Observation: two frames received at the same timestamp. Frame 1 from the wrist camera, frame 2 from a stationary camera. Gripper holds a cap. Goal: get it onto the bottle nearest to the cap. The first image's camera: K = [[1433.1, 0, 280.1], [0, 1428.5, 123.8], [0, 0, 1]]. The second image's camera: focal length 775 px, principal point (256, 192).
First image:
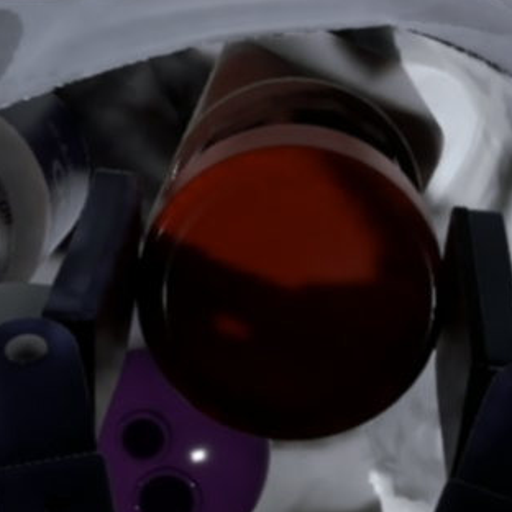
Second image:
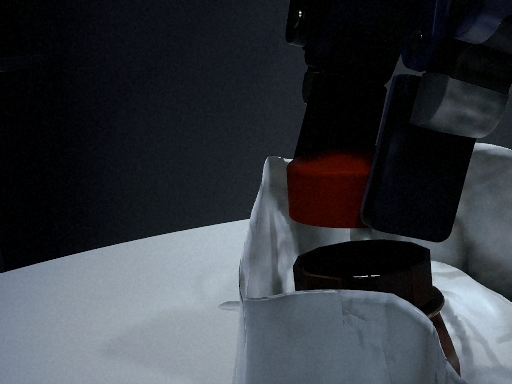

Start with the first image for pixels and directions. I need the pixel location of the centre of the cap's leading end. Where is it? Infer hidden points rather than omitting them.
(291, 268)
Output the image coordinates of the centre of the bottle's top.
(294, 223)
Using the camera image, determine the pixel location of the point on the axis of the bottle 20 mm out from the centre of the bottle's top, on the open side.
(294, 256)
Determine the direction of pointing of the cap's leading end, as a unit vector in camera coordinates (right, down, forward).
[0.01, -0.21, 0.98]
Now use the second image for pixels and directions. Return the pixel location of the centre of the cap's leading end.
(369, 209)
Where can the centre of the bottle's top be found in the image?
(361, 257)
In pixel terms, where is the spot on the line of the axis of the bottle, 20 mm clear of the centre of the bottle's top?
(354, 186)
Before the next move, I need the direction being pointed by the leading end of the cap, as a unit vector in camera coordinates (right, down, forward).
[0.08, 0.98, 0.18]
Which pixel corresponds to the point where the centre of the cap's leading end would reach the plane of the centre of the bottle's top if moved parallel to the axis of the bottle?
(373, 254)
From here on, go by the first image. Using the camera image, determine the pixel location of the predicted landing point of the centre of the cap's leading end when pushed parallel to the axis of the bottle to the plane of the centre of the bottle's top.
(291, 246)
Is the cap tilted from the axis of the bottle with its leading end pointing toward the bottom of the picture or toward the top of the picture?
up
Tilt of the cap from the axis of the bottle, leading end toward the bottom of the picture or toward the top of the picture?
up
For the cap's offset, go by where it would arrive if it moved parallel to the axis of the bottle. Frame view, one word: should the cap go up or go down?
up
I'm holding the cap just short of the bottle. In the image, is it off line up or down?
down
